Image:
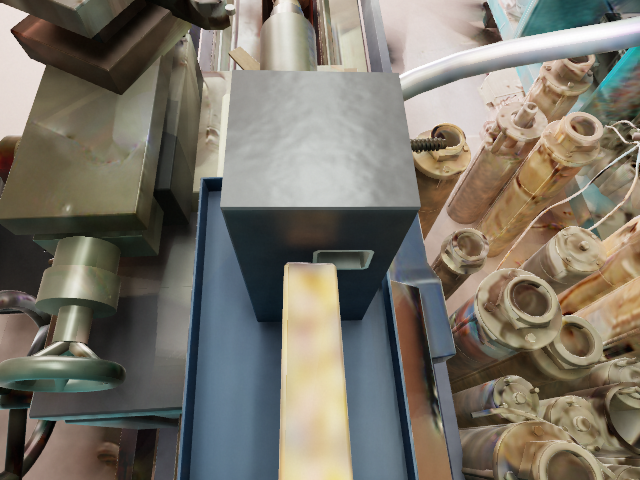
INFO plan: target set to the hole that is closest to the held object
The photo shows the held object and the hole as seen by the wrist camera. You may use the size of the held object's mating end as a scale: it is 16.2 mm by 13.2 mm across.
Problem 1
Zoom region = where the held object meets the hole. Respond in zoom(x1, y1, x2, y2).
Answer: zoom(200, 180, 470, 450)
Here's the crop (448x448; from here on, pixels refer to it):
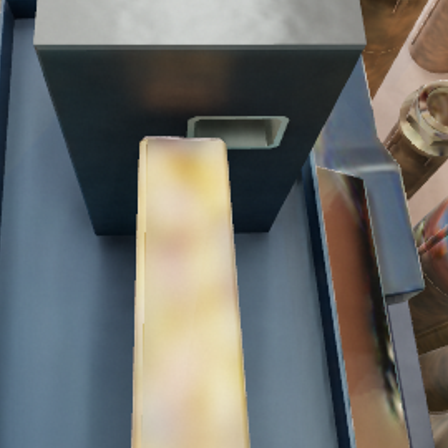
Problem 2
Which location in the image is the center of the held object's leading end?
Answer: (181, 151)
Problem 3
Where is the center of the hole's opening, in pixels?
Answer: (235, 133)
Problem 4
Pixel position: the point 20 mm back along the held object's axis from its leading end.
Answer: (182, 254)
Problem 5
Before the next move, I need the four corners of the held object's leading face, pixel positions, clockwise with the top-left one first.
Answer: (140, 132), (226, 135), (217, 168), (138, 167)
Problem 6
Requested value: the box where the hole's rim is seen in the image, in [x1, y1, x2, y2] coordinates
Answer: [192, 118, 282, 147]
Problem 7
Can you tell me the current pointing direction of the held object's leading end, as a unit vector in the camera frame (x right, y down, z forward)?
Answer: [-0.03, -0.84, 0.54]
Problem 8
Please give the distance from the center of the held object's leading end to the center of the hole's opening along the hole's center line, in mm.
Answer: 7 mm
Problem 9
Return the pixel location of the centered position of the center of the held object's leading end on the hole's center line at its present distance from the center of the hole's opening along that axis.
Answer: (237, 165)
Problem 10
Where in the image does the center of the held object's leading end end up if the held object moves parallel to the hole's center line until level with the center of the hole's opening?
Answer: (180, 117)
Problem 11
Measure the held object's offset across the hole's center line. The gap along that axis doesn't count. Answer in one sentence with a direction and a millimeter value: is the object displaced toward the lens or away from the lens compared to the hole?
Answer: It is displaced 9 mm toward the lens.
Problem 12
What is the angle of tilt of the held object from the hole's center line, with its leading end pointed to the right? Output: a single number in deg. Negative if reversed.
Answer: 0
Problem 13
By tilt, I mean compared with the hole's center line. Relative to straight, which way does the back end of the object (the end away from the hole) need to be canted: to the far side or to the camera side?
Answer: Far side
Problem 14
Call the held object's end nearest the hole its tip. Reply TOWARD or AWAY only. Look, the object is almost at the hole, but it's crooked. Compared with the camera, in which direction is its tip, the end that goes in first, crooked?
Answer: AWAY
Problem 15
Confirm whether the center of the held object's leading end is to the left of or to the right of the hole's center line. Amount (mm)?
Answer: left, 11 mm
